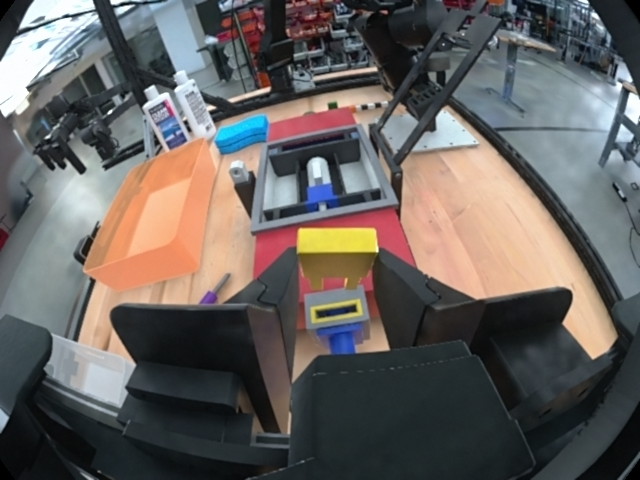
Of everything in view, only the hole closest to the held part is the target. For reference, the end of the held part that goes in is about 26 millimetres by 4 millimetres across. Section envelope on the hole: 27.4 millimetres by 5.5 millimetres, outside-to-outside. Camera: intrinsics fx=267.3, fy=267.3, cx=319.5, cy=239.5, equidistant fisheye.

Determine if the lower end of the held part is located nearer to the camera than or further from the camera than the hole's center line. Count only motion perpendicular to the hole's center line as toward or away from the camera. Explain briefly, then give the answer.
Bottom at (333, 288), hole at (336, 311)
Gap along the axis ≈ 28.0 mm
Pushed straight in, it lands at (339, 308)
Its miss has a component of 1.8 px further from the camera
Scale that way ≈ 1.35 px/mm
Offset = 1.8 / 1.35 = 1.3 mm
Final answer: further
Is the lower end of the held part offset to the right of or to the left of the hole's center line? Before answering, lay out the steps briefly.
Bottom at (333, 288), hole at (336, 311)
Gap along the axis ≈ 28.0 mm
Pushed straight in, it lands at (339, 308)
Its miss has a component of 3.9 px to the right
Scale that way ≈ 1.5 px/mm
Offset = 3.9 / 1.5 = 2.6 mm
Final answer: right
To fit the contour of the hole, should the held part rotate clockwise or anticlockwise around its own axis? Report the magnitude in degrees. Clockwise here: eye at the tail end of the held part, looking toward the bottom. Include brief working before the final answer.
Across its bottom, its midline runs from (312, 288) to (354, 288)
Matched to the hole, that would run from (312, 291) to (354, 286)
So it's rolled about 7° clockwise
Final answer: 7° anticlockwise
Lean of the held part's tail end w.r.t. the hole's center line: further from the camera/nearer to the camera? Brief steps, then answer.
If it were straight, the held part would be seen about 29° from end-on
It's seen about 17° from end-on
Its tail end leans 29 - 17 = 12° nearer to the camera, so its bottom points further from the camera
Final answer: nearer
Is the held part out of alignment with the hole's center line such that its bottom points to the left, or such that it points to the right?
left
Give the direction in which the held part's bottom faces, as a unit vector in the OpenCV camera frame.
[0.02, 0.47, 0.88]
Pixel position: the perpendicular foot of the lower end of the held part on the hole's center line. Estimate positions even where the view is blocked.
(329, 292)
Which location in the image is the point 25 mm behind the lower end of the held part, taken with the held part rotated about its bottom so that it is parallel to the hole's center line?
(326, 265)
